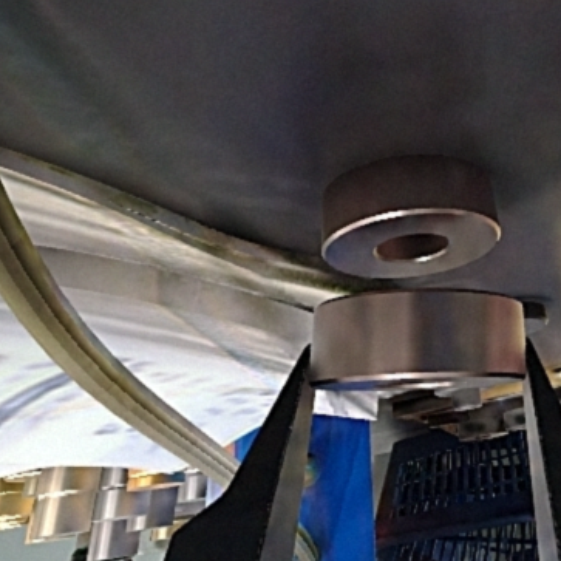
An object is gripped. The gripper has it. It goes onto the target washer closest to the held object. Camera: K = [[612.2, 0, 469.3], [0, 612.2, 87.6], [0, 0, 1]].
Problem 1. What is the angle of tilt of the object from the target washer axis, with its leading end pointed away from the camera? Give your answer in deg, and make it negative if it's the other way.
-6

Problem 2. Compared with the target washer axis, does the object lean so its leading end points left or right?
Right

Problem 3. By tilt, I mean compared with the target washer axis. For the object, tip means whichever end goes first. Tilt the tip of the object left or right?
Left

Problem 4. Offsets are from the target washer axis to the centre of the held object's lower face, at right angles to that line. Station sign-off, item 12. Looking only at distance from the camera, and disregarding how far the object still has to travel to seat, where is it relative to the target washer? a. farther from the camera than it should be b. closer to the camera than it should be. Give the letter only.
b

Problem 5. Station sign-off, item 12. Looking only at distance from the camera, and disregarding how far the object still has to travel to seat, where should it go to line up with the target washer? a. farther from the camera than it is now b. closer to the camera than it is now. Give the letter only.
a

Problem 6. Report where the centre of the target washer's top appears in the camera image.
(413, 249)

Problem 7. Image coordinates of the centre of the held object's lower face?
(419, 307)

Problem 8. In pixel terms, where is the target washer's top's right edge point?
(501, 238)

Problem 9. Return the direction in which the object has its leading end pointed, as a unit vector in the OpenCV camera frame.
[-0.04, -0.88, 0.48]

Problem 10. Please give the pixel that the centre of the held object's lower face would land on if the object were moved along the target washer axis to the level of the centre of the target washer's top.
(412, 230)

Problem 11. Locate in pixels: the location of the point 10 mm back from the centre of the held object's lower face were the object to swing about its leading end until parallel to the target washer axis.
(424, 362)

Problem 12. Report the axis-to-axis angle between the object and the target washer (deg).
8°
